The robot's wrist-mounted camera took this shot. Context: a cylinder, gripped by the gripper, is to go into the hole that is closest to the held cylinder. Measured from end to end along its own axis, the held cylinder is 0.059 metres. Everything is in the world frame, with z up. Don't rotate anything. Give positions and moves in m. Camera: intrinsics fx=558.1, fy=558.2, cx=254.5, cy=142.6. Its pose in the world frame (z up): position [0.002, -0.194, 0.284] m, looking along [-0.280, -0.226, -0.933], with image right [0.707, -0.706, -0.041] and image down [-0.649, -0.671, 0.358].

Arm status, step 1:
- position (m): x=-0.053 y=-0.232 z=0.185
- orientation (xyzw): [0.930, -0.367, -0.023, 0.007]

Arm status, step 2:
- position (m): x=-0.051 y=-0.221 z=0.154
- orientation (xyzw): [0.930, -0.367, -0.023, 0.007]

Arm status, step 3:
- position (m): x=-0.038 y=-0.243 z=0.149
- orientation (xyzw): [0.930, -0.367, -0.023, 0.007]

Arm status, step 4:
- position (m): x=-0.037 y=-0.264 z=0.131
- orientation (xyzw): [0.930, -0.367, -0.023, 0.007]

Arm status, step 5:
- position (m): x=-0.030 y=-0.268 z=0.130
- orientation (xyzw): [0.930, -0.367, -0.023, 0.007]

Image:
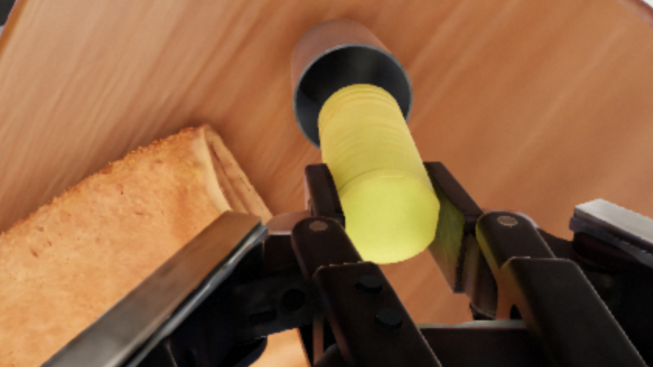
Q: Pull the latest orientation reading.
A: [0.930, -0.367, -0.023, 0.007]
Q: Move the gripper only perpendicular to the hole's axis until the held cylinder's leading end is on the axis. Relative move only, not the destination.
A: x=0.002 y=0.005 z=0.000
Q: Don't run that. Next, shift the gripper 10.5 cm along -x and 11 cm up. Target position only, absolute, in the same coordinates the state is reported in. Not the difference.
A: x=-0.135 y=-0.268 z=0.240
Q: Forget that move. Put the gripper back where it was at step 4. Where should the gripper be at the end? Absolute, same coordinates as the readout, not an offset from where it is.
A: x=-0.037 y=-0.264 z=0.131
